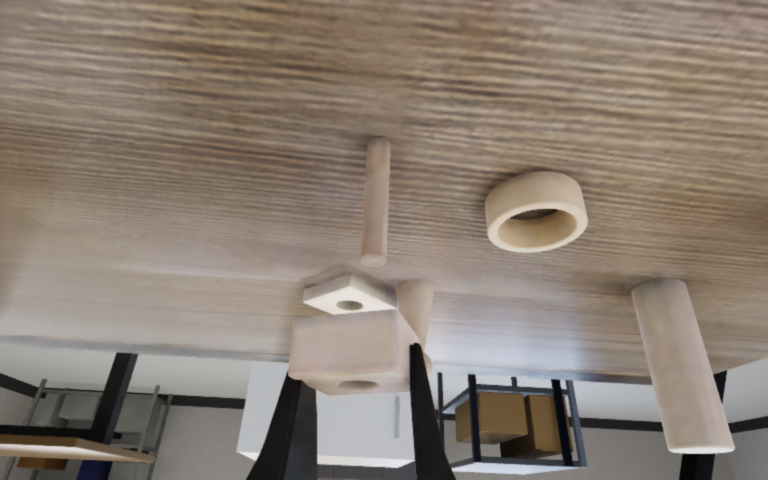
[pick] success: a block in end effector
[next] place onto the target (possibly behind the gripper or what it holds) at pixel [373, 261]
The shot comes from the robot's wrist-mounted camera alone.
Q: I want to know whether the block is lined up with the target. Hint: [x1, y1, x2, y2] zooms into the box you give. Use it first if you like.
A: [260, 190, 480, 410]
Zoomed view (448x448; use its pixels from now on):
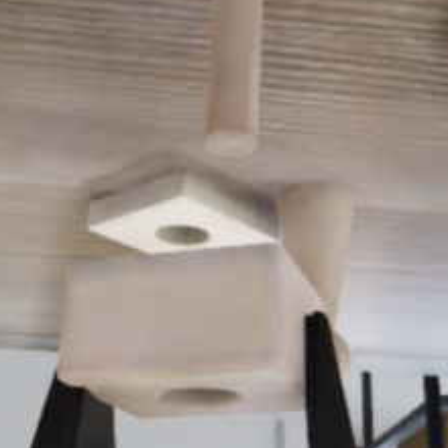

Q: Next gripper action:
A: Move the block 2.8 mm to the right and 2.9 mm away from the viewer. Then guide it straight on.

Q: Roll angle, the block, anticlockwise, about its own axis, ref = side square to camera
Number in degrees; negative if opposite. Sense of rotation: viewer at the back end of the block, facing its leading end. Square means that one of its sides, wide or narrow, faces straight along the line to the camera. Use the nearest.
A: 19

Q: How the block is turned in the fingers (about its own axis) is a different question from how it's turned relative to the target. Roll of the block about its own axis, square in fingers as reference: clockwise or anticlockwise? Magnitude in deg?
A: Anticlockwise, 12°

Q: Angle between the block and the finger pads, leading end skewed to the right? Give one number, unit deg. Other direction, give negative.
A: -1

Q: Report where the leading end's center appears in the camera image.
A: (203, 283)

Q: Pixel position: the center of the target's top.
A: (230, 145)

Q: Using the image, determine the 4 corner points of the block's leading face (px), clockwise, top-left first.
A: (64, 260), (280, 239), (326, 304), (143, 318)

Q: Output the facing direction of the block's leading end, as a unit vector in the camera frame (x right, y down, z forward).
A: [0.00, -0.87, 0.49]

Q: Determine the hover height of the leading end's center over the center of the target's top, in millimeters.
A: 24.0 mm
